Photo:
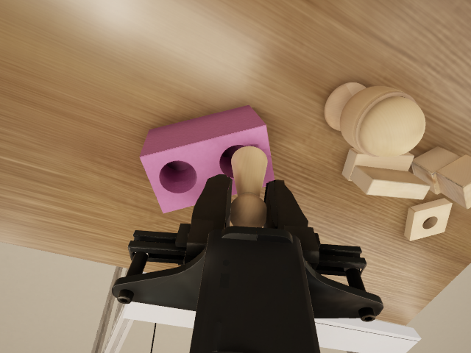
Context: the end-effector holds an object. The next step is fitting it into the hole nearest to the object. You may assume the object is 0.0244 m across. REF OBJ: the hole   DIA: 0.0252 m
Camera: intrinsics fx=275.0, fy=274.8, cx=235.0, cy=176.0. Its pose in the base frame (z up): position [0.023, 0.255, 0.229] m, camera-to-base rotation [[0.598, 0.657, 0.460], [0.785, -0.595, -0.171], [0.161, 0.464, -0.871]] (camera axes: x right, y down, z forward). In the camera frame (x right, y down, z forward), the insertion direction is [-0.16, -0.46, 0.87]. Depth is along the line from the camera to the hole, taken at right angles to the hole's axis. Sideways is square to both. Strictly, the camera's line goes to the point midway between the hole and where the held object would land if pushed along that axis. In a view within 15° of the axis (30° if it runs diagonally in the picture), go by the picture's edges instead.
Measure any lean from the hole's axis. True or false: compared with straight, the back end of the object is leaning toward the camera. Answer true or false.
false
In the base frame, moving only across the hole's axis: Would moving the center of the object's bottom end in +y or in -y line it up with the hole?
-y
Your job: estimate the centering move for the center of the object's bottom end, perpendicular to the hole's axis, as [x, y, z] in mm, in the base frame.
[-3.0, -6.7, 0.0]
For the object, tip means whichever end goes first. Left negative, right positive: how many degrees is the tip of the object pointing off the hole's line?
14°
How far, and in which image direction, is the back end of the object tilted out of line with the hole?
14° to the left
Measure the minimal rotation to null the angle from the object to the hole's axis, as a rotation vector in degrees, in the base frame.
[-14, 1, 0]
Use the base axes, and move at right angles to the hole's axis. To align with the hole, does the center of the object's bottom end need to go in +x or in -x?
-x
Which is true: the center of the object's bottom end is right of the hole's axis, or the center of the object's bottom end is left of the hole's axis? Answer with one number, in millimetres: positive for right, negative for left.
7
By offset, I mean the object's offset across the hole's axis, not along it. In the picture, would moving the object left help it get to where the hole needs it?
Yes
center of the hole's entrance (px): x=237, y=162
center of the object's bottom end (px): x=249, y=161
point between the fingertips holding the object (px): x=248, y=193
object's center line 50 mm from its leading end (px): x=248, y=212
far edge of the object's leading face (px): x=255, y=175
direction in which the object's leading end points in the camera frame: [0.05, -0.58, 0.81]
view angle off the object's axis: 32 degrees
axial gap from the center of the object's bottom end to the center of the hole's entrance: 4 mm
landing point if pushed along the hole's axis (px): x=248, y=159
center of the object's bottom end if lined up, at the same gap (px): x=238, y=164
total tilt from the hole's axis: 14 degrees
